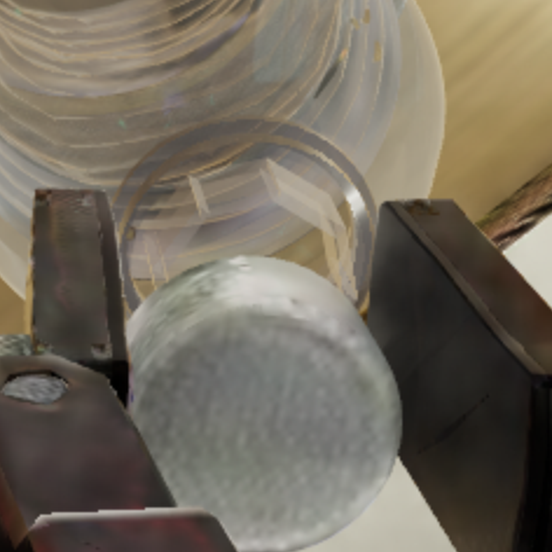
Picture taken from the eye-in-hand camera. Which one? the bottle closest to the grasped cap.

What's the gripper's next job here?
Shift the grasped cap 4.1 mm right and 2.4 mm towards the camera. Then push it straight on.
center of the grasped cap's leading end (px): (242, 381)
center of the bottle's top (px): (254, 285)
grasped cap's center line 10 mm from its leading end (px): (263, 438)
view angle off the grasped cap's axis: 32°
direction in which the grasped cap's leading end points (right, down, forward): [-0.06, -0.29, 0.96]
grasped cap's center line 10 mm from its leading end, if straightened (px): (261, 441)
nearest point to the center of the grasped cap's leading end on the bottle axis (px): (276, 347)
